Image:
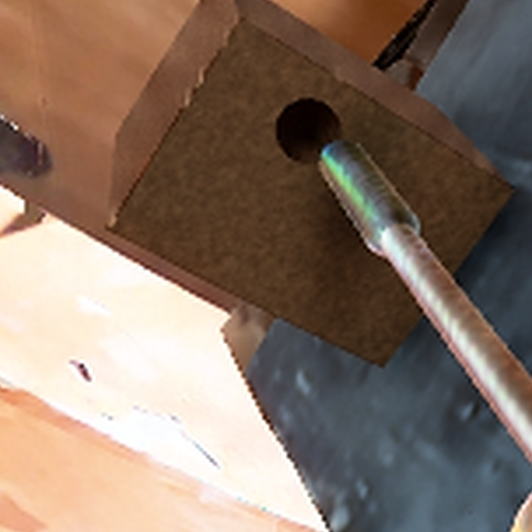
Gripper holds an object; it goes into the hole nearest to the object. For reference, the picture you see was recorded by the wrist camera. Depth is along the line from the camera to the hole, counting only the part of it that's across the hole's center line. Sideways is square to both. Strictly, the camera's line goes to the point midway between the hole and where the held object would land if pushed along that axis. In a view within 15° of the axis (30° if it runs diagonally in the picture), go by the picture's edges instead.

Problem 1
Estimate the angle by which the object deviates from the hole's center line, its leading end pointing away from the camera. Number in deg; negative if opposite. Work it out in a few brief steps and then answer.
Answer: If it were straight, the object would be seen about 23° from end-on
It's seen about 26° from end-on
Its back end leans 26 - 23 = 3° away from the camera, so its leading end points toward the camera
Answer: -3
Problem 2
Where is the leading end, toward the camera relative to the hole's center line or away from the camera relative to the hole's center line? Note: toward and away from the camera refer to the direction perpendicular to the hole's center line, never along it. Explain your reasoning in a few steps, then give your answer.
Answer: Leading end at (342, 160), hole at (308, 131)
Gap along the axis ≈ 0.5 mm
Pushed straight in, it lands at (342, 159)
Its miss has a component of 40.4 px away from the camera
Scale that way ≈ 5.1 px/mm
Offset = 40.4 / 5.1 = 7.9 mm
Answer: away
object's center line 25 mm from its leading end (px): (382, 217)
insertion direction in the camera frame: [-0.25, -0.36, 0.90]
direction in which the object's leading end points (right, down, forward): [-0.31, -0.38, 0.87]
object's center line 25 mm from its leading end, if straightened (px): (372, 214)
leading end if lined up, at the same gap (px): (309, 132)
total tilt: 4°
